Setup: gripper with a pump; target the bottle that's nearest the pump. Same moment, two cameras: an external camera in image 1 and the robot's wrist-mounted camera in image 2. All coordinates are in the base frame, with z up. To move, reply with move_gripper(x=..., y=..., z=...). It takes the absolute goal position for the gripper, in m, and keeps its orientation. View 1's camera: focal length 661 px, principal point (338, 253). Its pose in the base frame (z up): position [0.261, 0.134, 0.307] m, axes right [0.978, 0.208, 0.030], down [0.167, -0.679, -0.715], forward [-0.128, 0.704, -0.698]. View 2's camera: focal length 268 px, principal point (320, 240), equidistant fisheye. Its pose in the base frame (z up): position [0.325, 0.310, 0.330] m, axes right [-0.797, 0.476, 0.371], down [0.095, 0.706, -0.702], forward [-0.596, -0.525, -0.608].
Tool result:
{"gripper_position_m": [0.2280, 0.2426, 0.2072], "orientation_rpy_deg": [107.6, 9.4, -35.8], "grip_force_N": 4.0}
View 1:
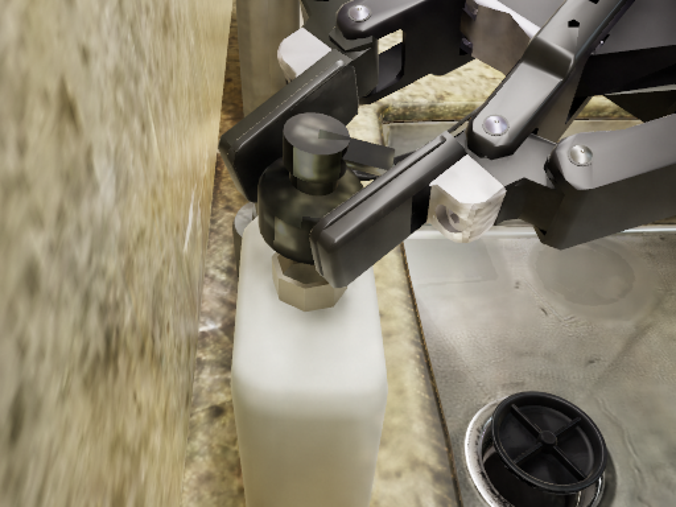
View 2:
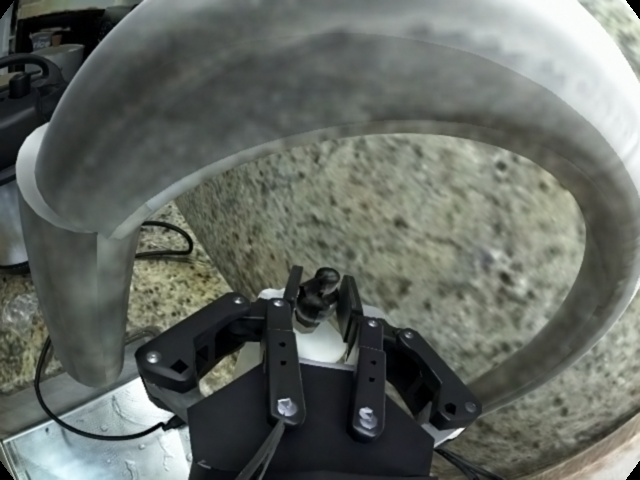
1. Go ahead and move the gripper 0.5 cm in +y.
move_gripper(x=0.2280, y=0.2476, z=0.2072)
